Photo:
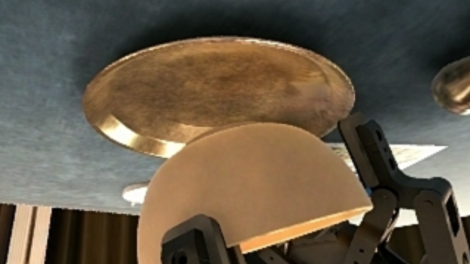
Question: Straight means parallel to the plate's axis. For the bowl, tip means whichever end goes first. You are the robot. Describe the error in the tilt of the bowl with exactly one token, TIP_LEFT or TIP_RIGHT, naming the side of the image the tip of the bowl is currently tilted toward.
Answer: TIP_LEFT

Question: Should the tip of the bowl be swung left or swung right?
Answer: It should be swung right.

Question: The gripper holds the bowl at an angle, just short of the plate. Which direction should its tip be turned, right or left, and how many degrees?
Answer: Right, 15 degrees

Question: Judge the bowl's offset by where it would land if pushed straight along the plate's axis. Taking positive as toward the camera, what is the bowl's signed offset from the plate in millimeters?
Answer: -8.9 mm

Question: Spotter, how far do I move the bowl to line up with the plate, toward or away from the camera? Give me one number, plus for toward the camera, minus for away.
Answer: +8.9 mm

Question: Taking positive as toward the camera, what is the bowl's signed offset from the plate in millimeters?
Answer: -8.9 mm

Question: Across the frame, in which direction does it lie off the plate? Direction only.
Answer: right

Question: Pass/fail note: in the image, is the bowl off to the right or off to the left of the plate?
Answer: Off to the right

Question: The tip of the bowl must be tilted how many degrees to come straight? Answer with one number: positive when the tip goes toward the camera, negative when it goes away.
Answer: -2°

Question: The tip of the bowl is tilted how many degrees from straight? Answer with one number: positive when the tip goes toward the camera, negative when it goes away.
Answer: +2°

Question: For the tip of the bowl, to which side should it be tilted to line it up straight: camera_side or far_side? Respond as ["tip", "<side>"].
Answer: ["tip", "far_side"]
